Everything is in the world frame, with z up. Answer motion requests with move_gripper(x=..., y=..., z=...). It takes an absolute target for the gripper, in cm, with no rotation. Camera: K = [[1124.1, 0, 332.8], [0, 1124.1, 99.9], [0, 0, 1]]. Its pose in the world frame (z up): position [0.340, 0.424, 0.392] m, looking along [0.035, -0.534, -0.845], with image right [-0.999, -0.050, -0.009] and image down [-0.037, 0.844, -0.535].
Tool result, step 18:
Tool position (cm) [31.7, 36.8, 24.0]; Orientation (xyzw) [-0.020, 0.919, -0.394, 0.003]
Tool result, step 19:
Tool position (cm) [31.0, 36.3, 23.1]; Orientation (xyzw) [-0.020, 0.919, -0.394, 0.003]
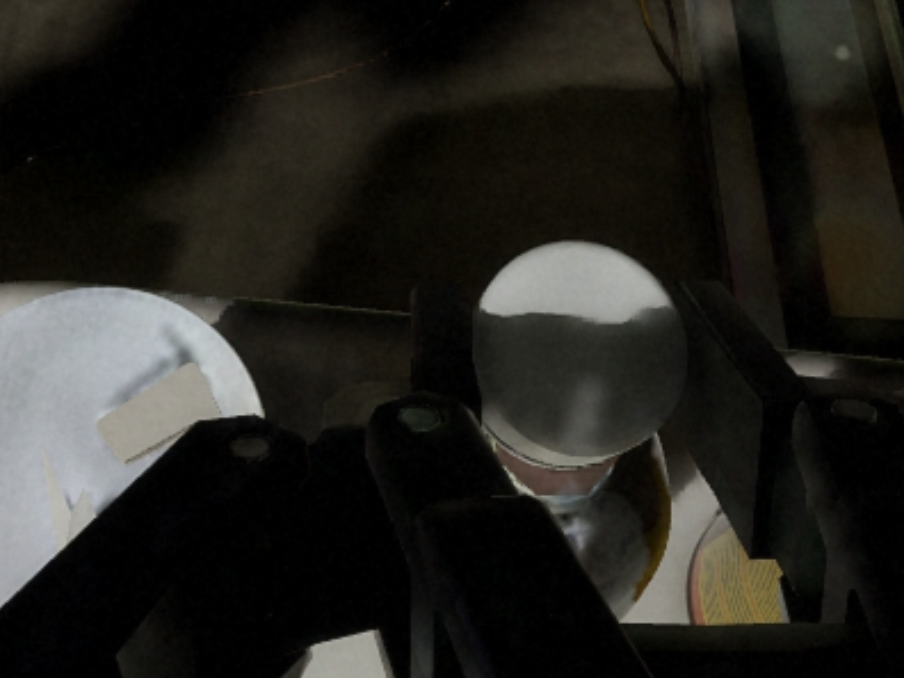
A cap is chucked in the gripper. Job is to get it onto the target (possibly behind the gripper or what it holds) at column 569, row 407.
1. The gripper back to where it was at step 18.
move_gripper(x=31.7, y=36.8, z=24.0)
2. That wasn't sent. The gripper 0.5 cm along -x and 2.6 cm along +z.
move_gripper(x=30.5, y=36.3, z=25.7)
